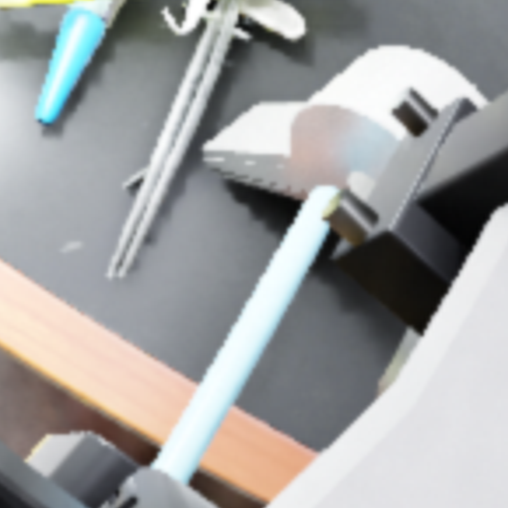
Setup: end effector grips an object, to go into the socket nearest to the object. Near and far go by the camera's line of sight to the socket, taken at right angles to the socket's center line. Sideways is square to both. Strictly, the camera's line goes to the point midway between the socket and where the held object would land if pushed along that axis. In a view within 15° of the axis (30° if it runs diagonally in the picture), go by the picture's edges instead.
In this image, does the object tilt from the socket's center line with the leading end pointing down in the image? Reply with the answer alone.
no
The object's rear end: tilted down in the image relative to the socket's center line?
yes
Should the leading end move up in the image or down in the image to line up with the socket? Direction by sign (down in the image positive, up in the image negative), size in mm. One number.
6.7
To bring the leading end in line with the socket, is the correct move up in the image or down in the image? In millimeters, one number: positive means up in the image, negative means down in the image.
-6.7
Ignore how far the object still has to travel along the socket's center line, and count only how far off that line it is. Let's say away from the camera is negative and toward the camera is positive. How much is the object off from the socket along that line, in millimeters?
-4.0 mm
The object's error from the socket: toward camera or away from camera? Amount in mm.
Away from camera, 4.0 mm.
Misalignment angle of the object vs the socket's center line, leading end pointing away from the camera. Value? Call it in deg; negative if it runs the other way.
16
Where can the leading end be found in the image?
[328, 194]
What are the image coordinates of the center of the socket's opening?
[367, 191]
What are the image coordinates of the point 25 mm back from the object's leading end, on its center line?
[295, 256]
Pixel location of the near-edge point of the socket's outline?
[376, 183]
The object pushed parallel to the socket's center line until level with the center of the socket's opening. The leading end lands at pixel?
[345, 179]
